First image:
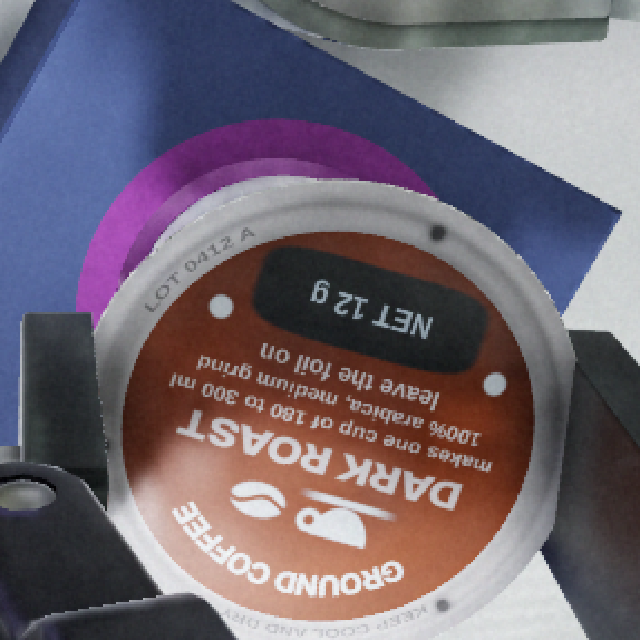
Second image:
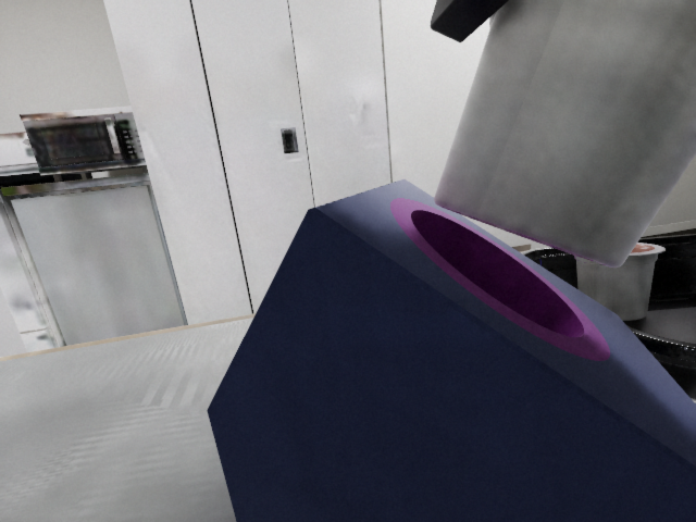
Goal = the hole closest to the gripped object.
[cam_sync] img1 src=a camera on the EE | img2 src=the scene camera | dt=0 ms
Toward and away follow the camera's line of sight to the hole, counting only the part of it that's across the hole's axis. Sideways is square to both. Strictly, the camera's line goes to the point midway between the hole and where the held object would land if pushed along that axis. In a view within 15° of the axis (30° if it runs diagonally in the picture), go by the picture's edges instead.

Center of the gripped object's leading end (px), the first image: (277, 319)
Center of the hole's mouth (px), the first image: (273, 318)
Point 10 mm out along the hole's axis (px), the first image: (273, 318)
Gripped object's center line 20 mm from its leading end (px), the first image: (296, 363)
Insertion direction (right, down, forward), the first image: [0.14, 0.01, 0.99]
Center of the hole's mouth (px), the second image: (493, 264)
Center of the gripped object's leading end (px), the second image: (516, 233)
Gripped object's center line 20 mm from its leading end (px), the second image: (561, 138)
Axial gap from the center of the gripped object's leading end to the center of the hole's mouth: 8 mm
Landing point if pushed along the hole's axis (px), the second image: (491, 263)
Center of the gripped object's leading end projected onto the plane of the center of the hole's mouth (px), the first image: (277, 319)
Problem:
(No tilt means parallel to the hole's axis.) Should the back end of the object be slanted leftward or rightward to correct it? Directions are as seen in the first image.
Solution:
It should be slanted leftward.
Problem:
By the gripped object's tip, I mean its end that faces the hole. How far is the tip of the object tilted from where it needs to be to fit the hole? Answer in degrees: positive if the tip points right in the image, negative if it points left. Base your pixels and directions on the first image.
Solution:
-6°
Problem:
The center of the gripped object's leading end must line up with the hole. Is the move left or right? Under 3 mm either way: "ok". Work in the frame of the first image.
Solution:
ok
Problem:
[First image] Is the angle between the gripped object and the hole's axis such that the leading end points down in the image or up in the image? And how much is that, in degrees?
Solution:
15° up
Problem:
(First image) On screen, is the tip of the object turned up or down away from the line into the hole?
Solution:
up
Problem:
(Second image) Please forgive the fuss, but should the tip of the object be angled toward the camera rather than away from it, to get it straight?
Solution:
No
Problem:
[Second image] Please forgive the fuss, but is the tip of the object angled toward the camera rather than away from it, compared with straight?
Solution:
Yes
